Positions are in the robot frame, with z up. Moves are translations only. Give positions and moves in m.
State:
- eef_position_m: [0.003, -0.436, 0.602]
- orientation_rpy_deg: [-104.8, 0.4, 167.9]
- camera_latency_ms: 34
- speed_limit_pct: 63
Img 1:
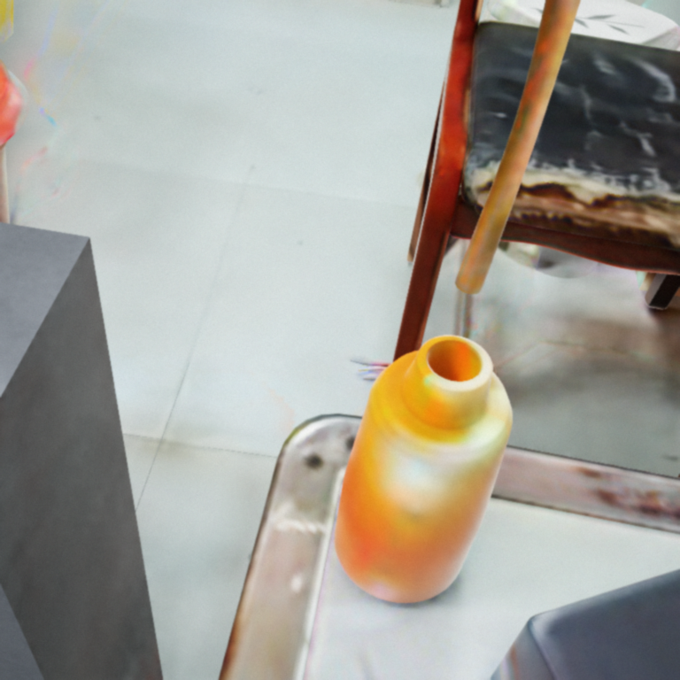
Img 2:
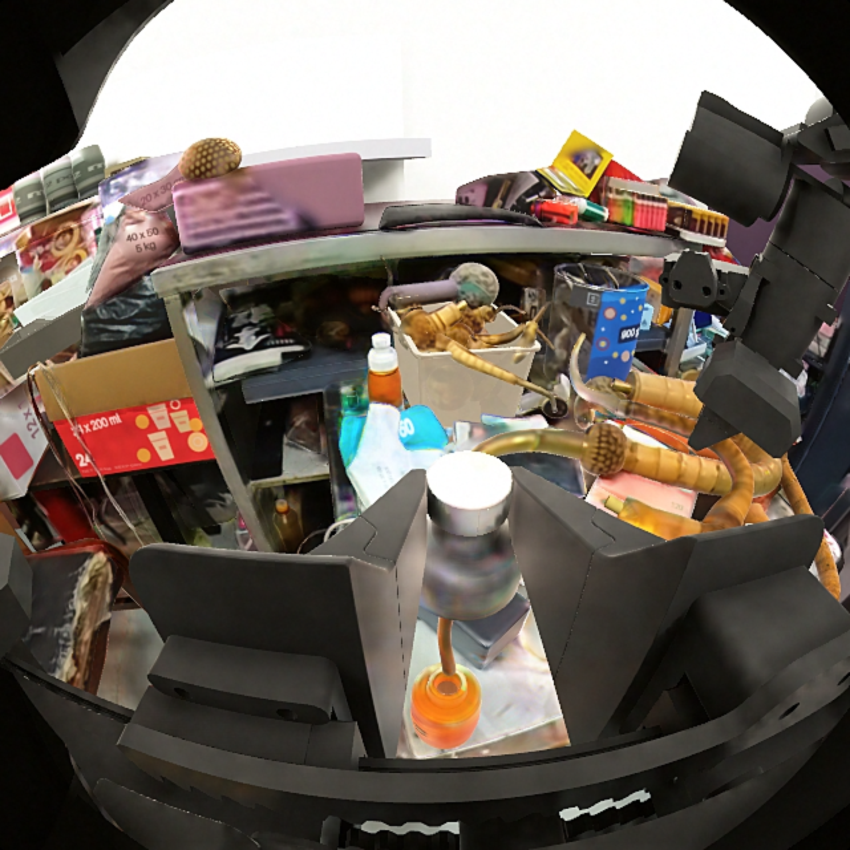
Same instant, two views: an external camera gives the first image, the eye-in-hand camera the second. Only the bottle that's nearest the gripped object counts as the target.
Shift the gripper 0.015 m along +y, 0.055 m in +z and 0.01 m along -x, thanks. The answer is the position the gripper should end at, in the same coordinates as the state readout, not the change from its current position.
[-0.007, -0.421, 0.657]
